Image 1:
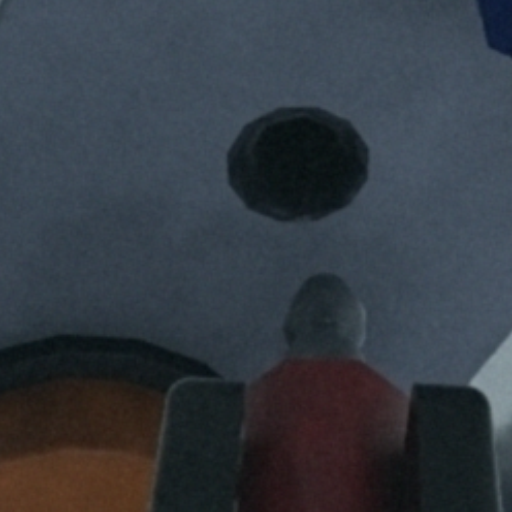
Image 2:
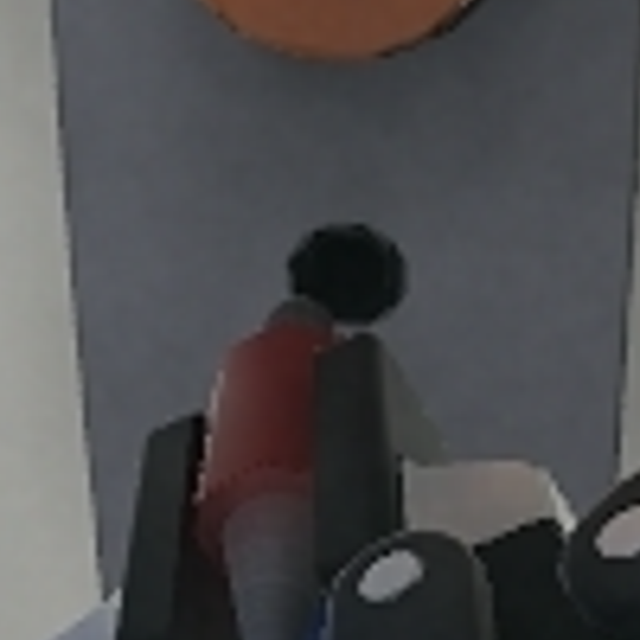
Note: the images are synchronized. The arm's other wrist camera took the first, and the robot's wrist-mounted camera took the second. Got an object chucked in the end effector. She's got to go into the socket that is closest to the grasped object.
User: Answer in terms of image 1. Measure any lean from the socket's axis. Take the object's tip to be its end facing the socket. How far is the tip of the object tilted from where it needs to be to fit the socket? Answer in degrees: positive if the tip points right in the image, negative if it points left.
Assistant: +4.4°
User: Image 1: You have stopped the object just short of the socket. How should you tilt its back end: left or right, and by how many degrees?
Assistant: Right, 4.4°
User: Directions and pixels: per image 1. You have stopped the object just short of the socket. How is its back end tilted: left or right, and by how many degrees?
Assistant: Left, 4.4°
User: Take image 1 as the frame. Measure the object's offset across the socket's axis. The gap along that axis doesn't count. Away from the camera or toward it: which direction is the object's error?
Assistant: Away from the camera.
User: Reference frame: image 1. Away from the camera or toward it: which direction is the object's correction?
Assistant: Toward the camera.
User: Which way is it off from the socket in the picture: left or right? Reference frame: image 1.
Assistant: Right
